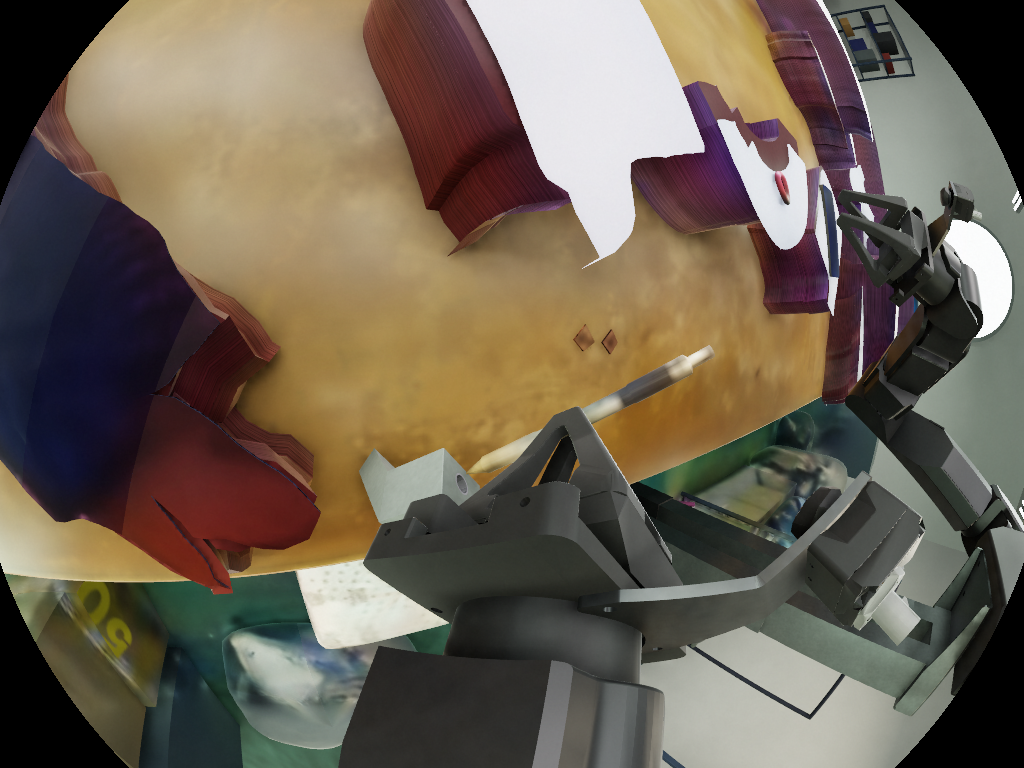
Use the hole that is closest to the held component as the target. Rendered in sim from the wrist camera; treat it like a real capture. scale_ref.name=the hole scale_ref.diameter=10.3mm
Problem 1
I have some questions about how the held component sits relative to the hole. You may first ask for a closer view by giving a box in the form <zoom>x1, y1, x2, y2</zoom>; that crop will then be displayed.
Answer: <zoom>440, 420, 540, 520</zoom>
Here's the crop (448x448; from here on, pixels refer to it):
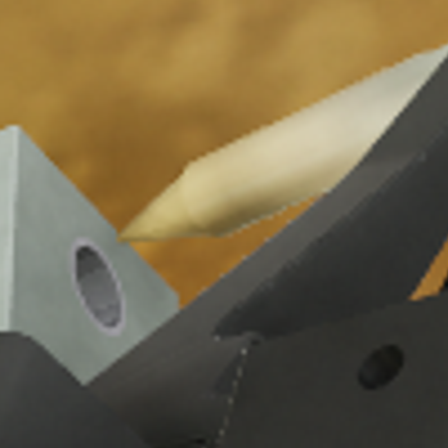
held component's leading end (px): (119, 239)
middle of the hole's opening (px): (98, 286)
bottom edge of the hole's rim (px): (114, 327)
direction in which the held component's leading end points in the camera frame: [-0.83, 0.46, 0.32]
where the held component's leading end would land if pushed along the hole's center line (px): (113, 241)
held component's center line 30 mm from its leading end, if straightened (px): (341, 149)

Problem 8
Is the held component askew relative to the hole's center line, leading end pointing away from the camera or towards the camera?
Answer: away

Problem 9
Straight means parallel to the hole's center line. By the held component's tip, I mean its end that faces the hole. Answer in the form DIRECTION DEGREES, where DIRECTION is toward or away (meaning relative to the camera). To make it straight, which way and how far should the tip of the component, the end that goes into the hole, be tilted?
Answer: toward 8

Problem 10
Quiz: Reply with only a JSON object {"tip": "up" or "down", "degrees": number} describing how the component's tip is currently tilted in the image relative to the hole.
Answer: {"tip": "down", "degrees": 2}

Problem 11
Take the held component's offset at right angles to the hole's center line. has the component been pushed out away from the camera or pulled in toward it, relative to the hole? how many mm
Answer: pushed out away from the camera, 9.1 mm

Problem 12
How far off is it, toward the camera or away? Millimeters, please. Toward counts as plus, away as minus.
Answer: -9.1 mm

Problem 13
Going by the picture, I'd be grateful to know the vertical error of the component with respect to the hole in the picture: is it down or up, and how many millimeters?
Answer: Up, 4.3 mm
